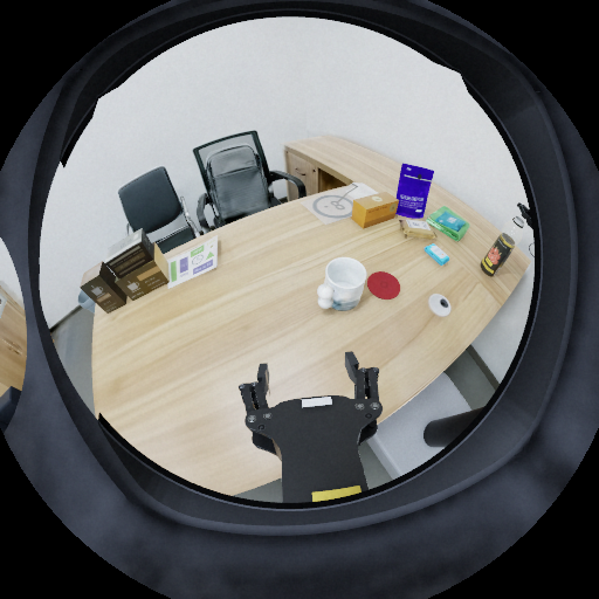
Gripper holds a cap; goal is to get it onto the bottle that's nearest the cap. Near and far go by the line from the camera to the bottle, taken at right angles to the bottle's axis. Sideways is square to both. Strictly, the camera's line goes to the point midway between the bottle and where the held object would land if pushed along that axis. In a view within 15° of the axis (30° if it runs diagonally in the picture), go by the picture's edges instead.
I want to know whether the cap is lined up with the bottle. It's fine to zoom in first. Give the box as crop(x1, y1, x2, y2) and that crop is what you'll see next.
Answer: crop(450, 160, 570, 280)
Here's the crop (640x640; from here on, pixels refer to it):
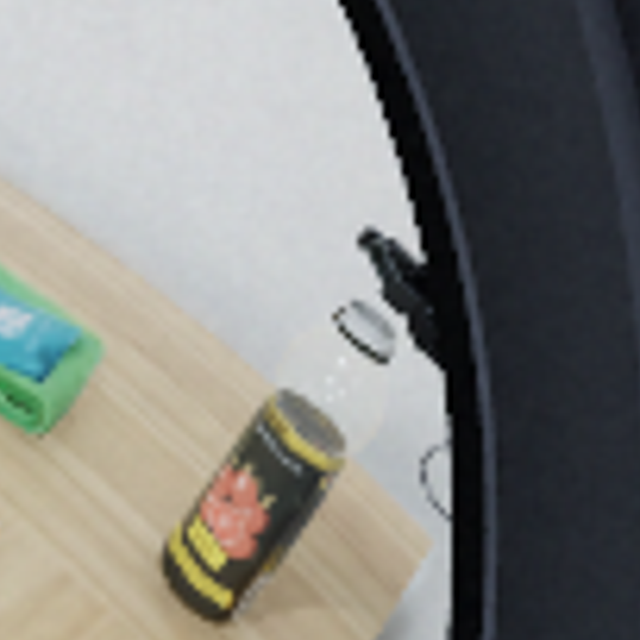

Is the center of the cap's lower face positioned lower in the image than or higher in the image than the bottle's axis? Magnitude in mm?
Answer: Can't tell exactly from this view: somewhere between 12 mm higher and 3 mm lower. I'd look again from closer, or from another side.

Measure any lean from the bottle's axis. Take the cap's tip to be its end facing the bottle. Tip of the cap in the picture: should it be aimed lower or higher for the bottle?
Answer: lower

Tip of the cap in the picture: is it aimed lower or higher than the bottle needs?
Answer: higher

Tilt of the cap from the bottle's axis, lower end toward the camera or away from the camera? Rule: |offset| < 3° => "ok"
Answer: Toward

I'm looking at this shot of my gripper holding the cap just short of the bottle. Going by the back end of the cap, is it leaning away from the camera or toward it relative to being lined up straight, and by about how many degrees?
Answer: Away from the camera, 16°

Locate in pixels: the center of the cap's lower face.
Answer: (380, 281)

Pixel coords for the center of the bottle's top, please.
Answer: (373, 318)

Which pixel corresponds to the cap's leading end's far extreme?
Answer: (378, 277)

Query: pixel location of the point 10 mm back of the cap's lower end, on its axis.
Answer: (394, 273)

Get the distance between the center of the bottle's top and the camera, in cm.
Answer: 77.8 cm

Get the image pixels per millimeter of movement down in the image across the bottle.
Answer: 1.8

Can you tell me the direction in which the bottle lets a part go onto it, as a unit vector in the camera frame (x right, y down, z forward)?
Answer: [0.05, 0.56, 0.82]

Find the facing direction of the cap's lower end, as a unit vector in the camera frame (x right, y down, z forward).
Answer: [-0.41, 0.28, 0.87]

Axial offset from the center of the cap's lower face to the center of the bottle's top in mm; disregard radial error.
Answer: Hard to tell at this size: about 0 to 52 mm. A closer look would settle it.

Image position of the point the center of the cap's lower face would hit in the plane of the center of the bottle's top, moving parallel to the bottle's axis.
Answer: (365, 307)
